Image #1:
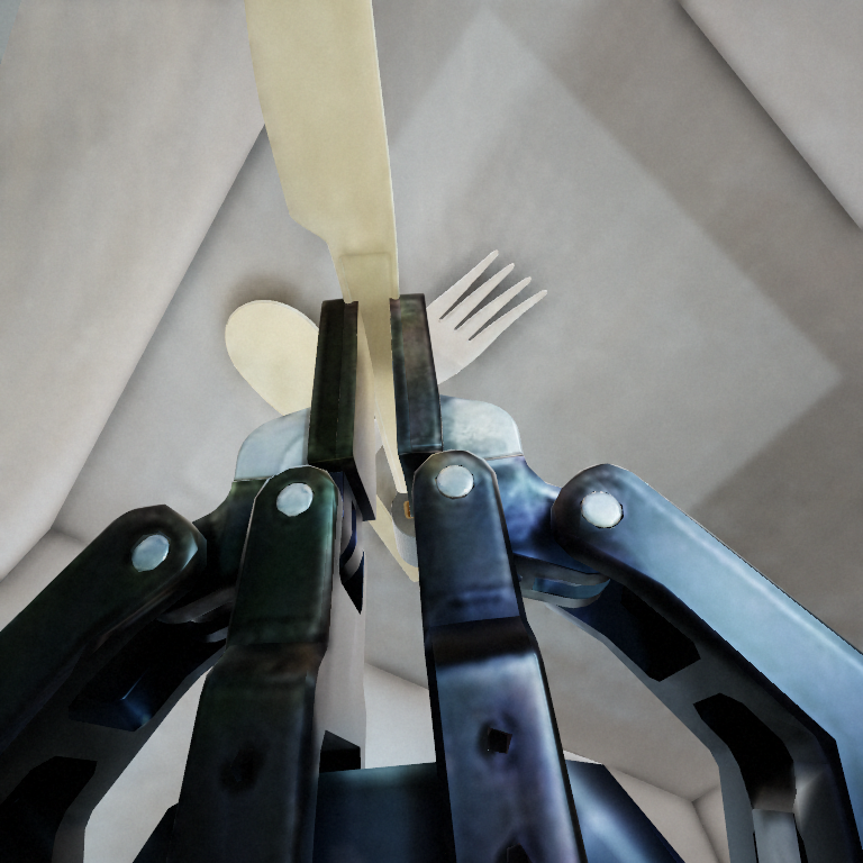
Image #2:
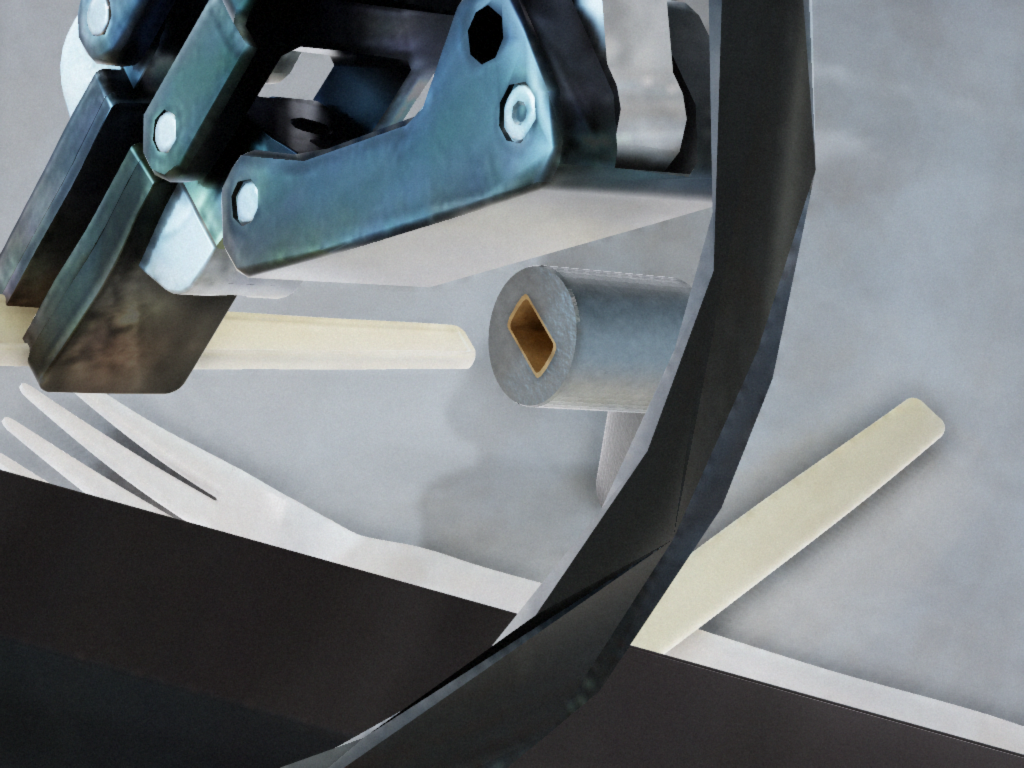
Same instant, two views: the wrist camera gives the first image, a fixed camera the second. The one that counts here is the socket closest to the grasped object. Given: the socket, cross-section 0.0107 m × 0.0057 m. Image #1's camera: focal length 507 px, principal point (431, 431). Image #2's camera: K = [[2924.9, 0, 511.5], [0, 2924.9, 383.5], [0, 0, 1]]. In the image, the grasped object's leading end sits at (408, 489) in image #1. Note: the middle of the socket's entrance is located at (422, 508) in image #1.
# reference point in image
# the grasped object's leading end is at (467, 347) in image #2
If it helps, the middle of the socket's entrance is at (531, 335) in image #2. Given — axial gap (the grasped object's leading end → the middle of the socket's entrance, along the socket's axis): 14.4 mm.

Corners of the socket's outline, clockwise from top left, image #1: (405, 502), (437, 499), (439, 515), (406, 517)
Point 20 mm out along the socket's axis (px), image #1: (420, 477)
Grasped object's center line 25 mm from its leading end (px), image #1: (400, 444)
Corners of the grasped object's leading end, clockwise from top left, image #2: (461, 324), (481, 358), (473, 370), (453, 335)
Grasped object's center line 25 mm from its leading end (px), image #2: (327, 340)
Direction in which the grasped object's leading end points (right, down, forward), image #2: [0.76, 0.03, 0.65]
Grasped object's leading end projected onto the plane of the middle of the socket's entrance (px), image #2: (544, 352)
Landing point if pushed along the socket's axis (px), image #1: (410, 511)
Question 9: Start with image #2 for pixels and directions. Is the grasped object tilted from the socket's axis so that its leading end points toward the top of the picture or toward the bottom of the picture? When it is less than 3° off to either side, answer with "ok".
ok
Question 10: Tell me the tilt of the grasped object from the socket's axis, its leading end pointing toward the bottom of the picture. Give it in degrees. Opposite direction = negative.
-1
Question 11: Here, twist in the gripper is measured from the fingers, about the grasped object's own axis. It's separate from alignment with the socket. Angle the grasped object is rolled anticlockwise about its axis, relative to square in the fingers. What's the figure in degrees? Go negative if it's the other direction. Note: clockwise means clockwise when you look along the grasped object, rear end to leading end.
0
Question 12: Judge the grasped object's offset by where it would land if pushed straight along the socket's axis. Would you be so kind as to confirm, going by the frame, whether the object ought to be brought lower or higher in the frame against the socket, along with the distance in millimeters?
Higher, 2 mm
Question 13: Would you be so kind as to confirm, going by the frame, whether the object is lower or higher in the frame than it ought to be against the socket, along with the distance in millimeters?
Lower, 2 mm
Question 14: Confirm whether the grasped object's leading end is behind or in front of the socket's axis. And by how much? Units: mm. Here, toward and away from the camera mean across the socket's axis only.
3 mm in front
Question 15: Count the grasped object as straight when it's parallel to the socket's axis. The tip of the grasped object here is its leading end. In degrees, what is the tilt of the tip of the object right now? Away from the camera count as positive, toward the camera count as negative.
+2°
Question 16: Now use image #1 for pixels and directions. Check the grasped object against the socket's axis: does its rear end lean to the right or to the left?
Left
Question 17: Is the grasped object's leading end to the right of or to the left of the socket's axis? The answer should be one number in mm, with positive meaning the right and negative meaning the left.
-4
